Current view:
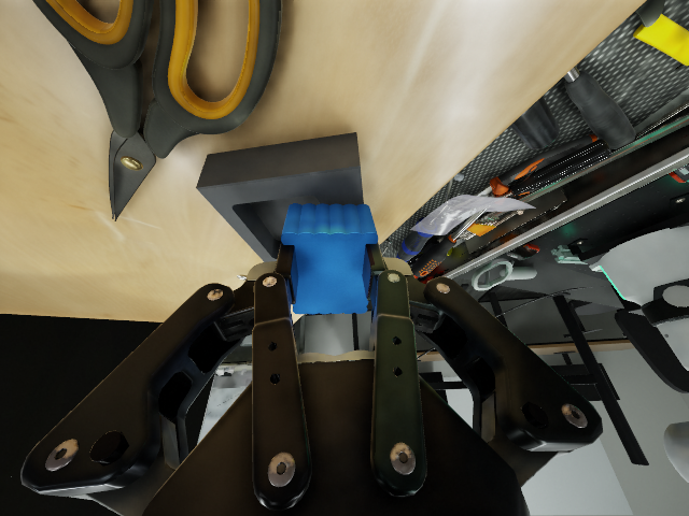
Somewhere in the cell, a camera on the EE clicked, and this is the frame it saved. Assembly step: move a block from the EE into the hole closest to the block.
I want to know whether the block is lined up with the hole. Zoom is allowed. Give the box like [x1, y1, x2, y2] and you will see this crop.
[220, 50, 500, 330]
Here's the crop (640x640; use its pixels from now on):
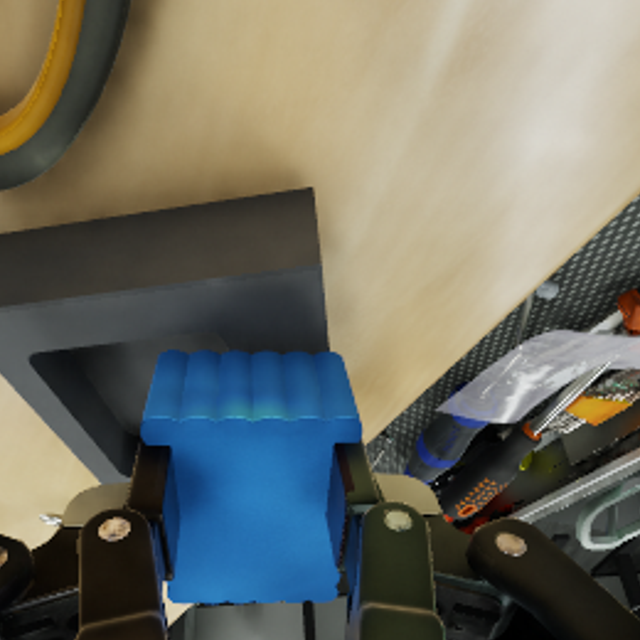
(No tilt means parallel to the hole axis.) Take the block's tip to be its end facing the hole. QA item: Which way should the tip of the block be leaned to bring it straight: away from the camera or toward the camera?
The tip should be leaned 20° toward the camera.
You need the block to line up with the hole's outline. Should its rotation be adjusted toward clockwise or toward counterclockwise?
It should be adjusted toward counterclockwise.
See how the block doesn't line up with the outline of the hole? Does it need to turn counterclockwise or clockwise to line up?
counterclockwise
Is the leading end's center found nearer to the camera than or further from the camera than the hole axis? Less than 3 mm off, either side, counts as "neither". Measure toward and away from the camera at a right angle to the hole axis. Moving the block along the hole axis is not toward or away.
nearer
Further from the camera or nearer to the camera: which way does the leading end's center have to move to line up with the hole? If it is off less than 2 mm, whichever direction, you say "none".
further
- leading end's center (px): (252, 451)
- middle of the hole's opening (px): (165, 420)
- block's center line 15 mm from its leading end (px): (254, 487)
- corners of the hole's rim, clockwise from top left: (21, 354), (222, 329), (267, 466), (126, 481)
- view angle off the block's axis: 39 degrees
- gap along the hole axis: 13 mm
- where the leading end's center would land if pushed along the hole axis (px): (252, 411)
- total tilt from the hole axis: 20 degrees
